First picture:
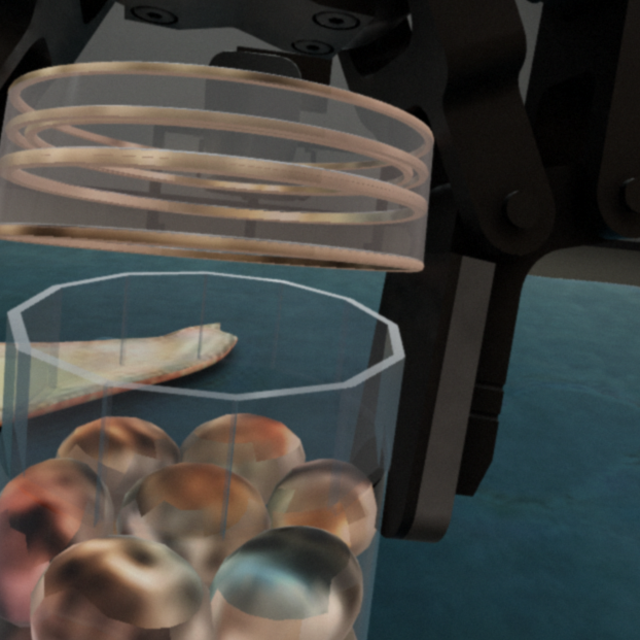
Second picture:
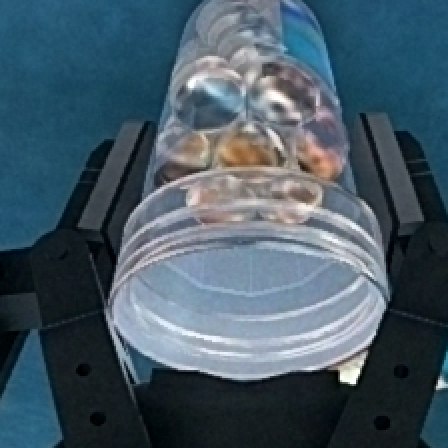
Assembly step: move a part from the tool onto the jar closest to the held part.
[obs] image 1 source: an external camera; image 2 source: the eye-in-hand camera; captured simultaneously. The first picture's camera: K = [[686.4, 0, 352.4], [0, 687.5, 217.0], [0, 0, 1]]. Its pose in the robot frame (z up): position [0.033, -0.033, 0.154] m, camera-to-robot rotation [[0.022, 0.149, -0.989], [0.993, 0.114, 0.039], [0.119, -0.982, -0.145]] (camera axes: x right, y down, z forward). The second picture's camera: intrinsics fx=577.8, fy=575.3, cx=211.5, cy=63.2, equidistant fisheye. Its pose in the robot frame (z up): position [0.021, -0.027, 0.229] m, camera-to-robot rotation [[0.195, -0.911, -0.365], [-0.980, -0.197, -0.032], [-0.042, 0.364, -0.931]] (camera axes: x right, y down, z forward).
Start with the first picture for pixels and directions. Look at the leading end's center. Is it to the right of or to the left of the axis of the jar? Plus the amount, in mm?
0.9 mm left

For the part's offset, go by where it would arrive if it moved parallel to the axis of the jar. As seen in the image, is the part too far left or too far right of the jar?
Too far left

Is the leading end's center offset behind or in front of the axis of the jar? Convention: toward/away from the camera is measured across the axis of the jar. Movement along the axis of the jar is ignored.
Behind

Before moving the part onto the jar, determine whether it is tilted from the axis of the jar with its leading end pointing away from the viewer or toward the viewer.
Toward

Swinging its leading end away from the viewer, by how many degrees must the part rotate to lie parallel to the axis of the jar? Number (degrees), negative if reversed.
+14
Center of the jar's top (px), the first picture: x=217, y=319
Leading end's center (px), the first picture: x=216, y=256
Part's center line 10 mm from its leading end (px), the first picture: x=223, y=182
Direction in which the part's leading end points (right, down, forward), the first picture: [-0.08, 0.99, -0.09]
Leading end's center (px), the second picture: x=252, y=253
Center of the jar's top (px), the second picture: x=249, y=217
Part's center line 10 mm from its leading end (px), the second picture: x=252, y=292
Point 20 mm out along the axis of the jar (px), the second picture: x=250, y=278
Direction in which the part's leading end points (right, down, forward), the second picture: [0.05, -0.58, 0.81]
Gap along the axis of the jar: 7.1 mm
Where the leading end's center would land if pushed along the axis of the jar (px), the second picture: x=251, y=233
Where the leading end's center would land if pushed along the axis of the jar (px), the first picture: x=211, y=308
